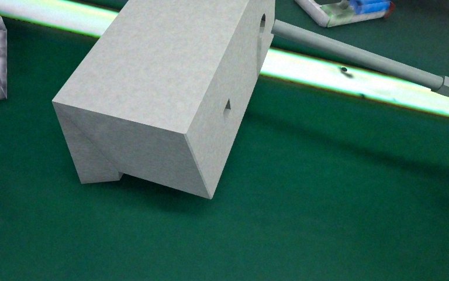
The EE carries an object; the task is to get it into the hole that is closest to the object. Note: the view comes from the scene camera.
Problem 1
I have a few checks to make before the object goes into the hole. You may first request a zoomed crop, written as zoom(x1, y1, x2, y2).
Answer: zoom(240, 0, 340, 100)
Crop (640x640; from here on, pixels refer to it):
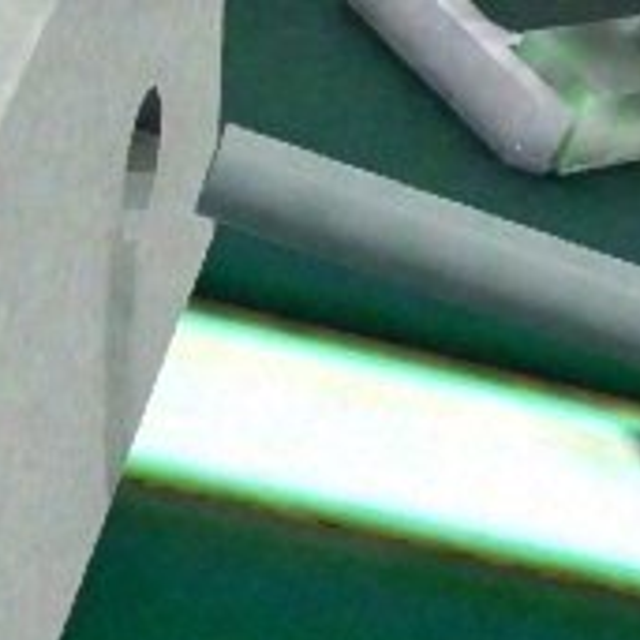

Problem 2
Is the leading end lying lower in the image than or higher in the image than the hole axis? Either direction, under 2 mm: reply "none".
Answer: none

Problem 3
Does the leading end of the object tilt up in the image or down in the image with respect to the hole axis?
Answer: up

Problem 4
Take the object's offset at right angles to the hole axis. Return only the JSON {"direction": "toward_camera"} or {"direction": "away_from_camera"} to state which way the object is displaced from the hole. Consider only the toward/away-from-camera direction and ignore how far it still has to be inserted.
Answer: {"direction": "toward_camera"}

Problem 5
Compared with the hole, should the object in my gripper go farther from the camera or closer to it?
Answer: It should go farther from the camera.

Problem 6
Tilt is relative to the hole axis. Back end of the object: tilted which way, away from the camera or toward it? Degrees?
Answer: Away from the camera, 14°

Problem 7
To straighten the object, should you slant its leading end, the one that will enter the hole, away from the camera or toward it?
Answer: away

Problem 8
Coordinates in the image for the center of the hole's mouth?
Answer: (141, 165)

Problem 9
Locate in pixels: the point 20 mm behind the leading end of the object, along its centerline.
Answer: (451, 252)

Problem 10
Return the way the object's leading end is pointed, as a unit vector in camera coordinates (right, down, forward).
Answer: [-0.95, -0.32, -0.03]

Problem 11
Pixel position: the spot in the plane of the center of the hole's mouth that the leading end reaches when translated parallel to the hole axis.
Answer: (125, 156)
